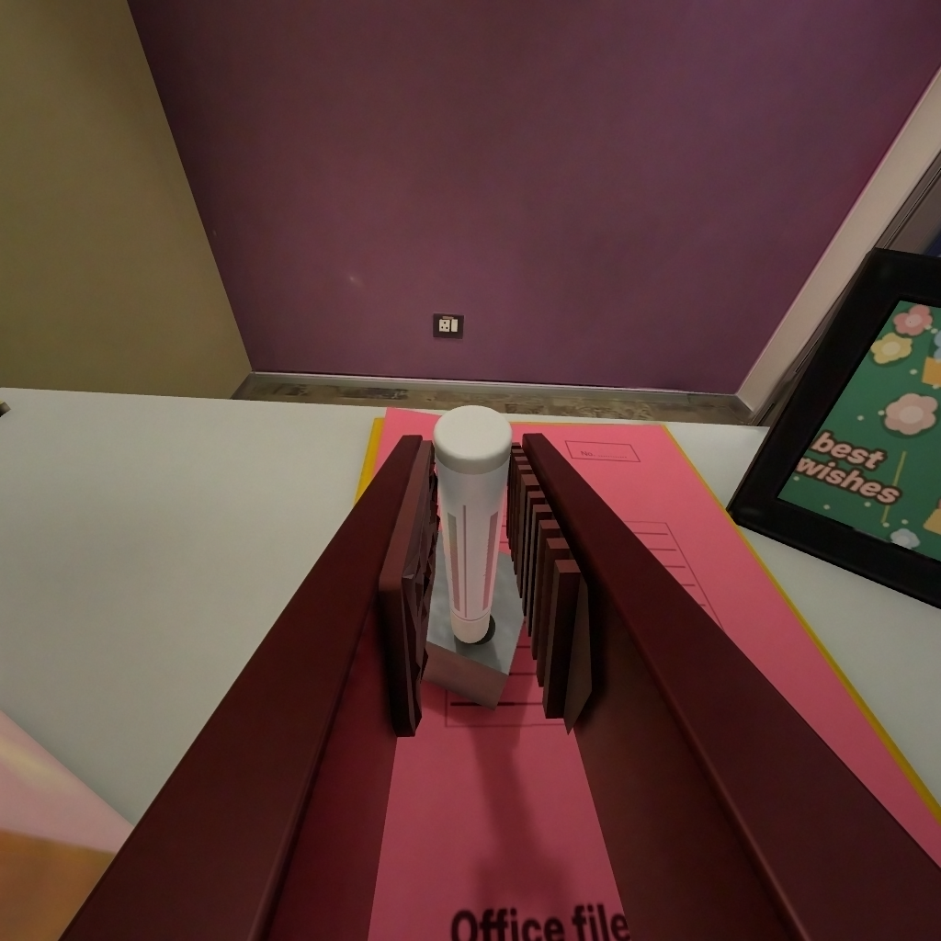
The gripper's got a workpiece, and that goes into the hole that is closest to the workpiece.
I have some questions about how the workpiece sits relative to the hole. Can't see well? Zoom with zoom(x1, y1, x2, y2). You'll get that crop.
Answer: zoom(370, 540, 540, 710)
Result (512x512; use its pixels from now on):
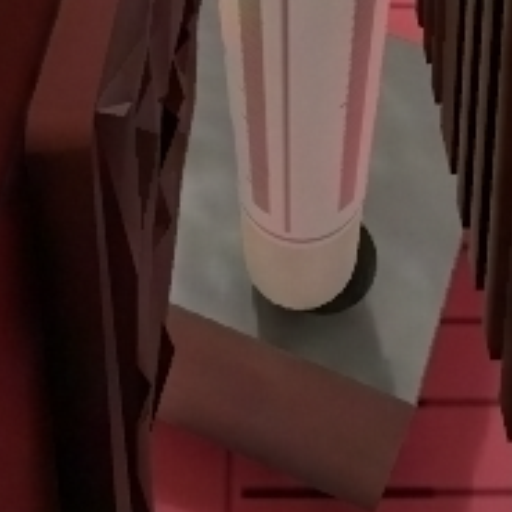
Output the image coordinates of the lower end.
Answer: (300, 252)
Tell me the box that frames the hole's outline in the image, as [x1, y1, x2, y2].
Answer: [263, 203, 377, 314]
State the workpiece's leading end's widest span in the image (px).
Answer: 114 px
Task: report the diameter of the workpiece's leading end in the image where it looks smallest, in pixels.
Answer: 111 px
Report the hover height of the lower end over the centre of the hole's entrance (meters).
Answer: 0.0045 m
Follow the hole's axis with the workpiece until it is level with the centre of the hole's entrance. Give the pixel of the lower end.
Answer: (297, 268)
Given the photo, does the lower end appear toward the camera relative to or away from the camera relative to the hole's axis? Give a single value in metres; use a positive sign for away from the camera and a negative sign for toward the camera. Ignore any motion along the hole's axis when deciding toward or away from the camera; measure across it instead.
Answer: -0.0022
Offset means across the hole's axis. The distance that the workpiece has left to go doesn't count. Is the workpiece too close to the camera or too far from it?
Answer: Too close
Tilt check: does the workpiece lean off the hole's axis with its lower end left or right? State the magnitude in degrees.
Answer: Right, 2.8 deg
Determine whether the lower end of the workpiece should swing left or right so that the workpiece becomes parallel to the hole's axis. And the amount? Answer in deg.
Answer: Left, 2.8 deg
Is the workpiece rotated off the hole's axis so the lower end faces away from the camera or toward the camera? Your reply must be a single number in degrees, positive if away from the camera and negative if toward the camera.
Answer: 8.3
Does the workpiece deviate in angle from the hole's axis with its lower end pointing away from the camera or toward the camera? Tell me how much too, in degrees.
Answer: Away, 8.3 deg
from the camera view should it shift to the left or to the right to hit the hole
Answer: to the right
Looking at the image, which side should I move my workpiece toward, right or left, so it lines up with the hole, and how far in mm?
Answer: Right, 2.6 mm
